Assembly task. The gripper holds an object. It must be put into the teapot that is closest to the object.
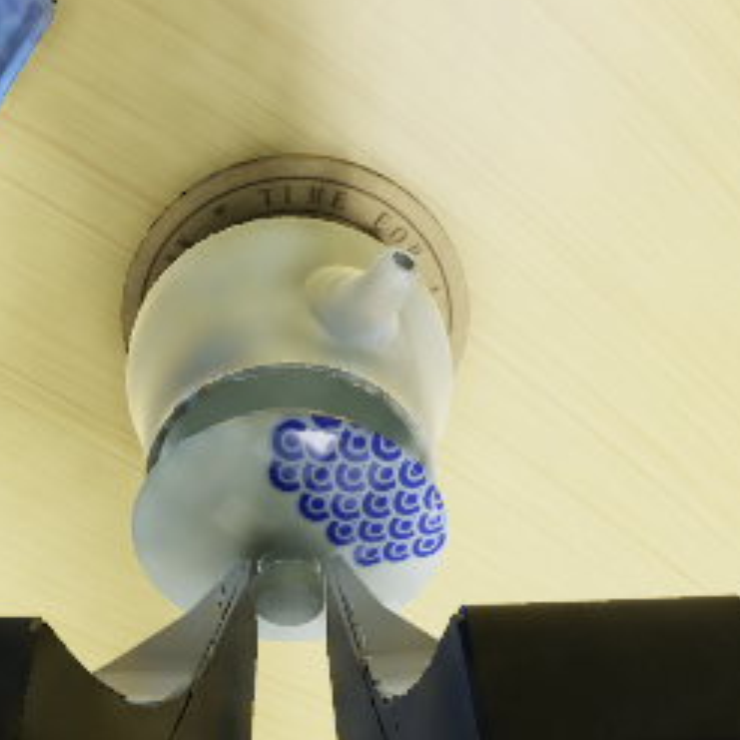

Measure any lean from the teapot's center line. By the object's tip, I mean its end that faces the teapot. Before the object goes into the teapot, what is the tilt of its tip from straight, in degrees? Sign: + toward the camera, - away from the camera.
+5°

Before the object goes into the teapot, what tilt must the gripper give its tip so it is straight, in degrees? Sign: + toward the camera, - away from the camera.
-5°
